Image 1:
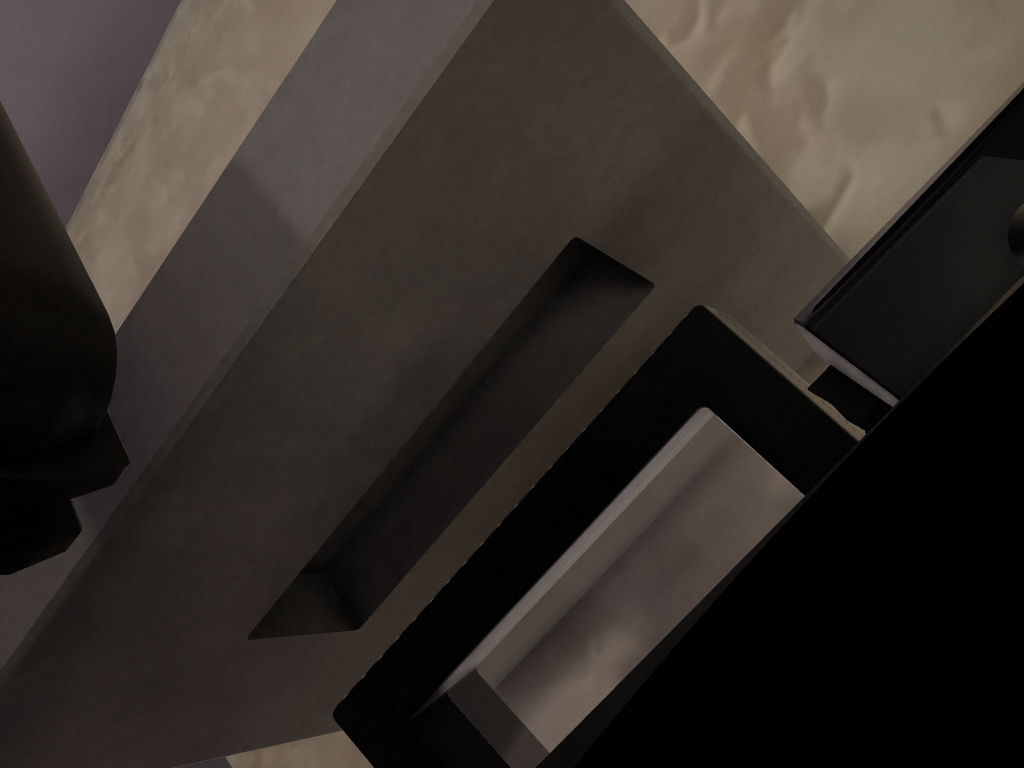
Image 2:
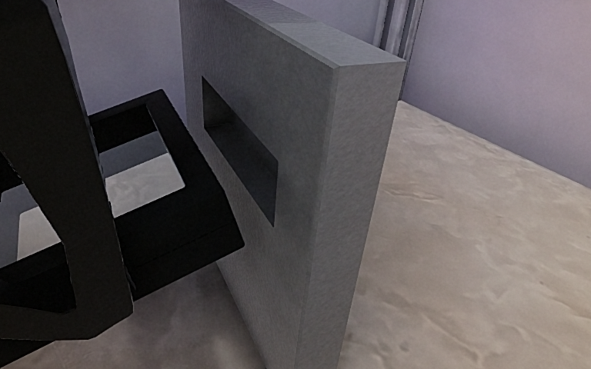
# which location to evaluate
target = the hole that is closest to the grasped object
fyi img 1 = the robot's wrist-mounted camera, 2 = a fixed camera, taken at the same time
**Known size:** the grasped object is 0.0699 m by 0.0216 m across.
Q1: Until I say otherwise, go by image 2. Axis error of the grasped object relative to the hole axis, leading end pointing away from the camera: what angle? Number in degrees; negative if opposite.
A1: -8

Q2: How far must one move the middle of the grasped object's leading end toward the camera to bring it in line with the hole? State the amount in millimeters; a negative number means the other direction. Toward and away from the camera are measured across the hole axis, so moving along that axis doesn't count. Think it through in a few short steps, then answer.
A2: Image 2: leading end at [198, 156], hole at [232, 140]
Image 1: leading end at [527, 511], hole at [449, 463]
Let g be the gap along the axis, d the offset away from image 2's camera, and s the offset downward in image 2
s ≈ 3.3 mm
In image 2 it looks 11.4 mm out along the axis: 0.95 g + 0.3 d = 11.4
In image 1 it looks 4.3 mm across the axis (right is positive): -0.58 d + 0.82 s = 4.3
Solving: g = 12.9 mm, d = -2.7 mm
Final answer: -2.7

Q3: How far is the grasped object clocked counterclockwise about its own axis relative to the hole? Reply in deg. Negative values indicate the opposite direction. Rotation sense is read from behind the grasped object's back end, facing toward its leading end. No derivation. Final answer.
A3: -1

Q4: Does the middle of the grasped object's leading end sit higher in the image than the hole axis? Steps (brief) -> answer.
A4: Leading end at [198, 156], hole at [232, 140]
Gap along the axis ≈ 12.9 mm
Pushed straight in, it lands at [236, 150]
Its miss has a component of 9.8 px down in the image
Scale that way ≈ 2.99 px/mm
Offset = 9.8 / 2.99 = 3.3 mm
Final answer: No
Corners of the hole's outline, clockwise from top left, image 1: [574, 235], [656, 284], [358, 630], [244, 640]
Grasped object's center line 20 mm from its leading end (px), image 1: [640, 626]
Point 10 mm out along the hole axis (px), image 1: [489, 516]
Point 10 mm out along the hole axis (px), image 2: [203, 145]
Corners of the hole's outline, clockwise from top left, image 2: [201, 74], [278, 161], [273, 228], [203, 127]
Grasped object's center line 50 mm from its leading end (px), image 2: [37, 224]
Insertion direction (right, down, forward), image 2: [0.89, -0.18, 0.42]
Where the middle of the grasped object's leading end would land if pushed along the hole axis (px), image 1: [474, 442]
